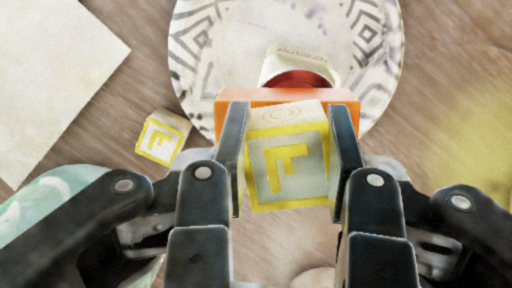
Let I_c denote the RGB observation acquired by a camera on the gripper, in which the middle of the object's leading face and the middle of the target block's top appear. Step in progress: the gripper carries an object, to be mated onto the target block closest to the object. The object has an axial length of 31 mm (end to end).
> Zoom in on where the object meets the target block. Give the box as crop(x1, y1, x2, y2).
crop(150, 0, 420, 270)
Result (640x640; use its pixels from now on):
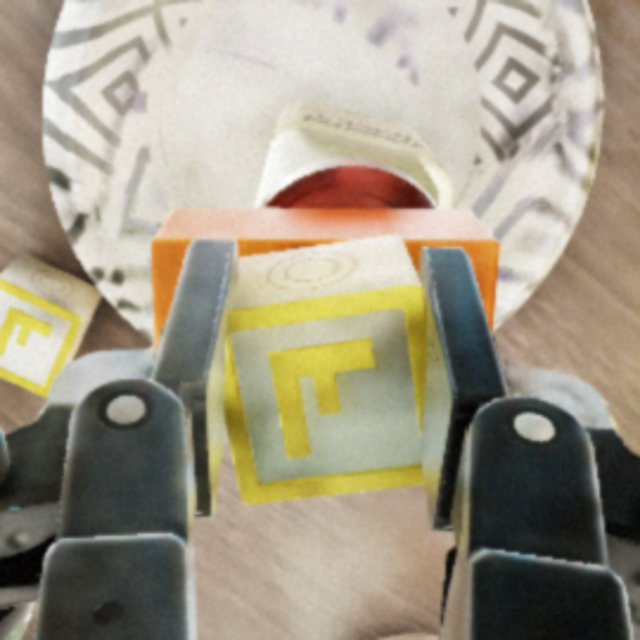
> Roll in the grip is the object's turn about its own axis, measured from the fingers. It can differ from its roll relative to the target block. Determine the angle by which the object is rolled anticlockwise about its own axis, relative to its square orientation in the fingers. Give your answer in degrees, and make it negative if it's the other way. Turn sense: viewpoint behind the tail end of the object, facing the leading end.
11
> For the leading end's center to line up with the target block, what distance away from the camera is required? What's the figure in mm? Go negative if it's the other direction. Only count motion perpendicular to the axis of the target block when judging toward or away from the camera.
0
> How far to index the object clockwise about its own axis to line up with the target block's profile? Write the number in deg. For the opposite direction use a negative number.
9
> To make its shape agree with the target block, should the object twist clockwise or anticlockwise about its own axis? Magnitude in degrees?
Clockwise, 9°
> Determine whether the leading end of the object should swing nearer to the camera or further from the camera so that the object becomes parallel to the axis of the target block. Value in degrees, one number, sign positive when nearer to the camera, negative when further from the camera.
0
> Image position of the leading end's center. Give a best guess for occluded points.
[324, 328]
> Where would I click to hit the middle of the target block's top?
[322, 321]
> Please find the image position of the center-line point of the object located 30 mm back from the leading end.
[327, 398]
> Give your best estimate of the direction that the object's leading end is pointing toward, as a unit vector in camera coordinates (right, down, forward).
[0.06, -0.34, 0.94]
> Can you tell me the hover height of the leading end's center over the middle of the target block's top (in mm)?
4 mm
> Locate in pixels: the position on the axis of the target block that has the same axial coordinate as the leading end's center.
[322, 329]
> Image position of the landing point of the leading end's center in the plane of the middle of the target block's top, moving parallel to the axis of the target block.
[324, 320]
